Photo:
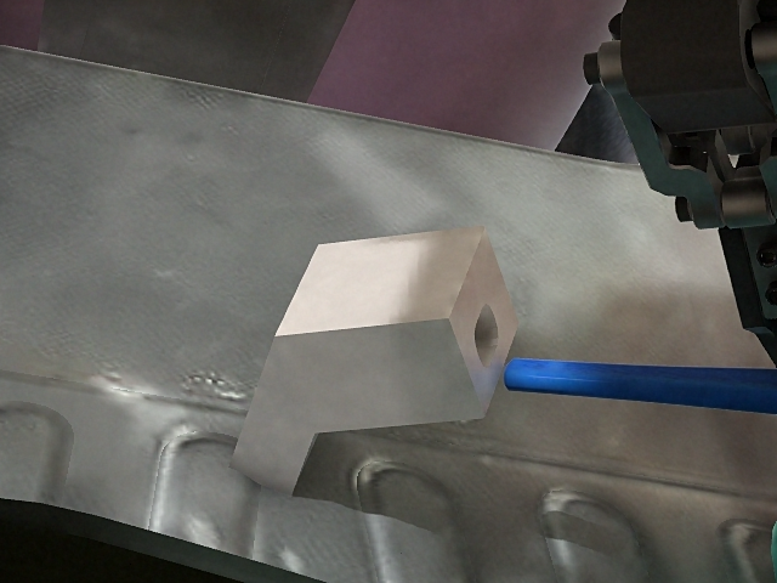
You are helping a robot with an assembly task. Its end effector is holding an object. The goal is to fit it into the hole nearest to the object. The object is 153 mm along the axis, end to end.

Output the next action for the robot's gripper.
Tilt the object's back end 8.6° up in the image and 7.2° toward the camera, pivoting on its leading end. Shift the object 9.4 mm up in the image and 8.5 mm toward the camera. Then push it straight in.
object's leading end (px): (505, 374)
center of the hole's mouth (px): (486, 335)
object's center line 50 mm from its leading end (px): (717, 386)
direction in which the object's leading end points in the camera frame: [-0.96, -0.05, 0.27]
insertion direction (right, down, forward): [-0.92, 0.10, 0.39]
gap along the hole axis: 0.6 mm
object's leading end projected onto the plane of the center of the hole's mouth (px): (503, 374)
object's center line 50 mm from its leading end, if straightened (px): (710, 354)
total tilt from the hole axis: 11.1°
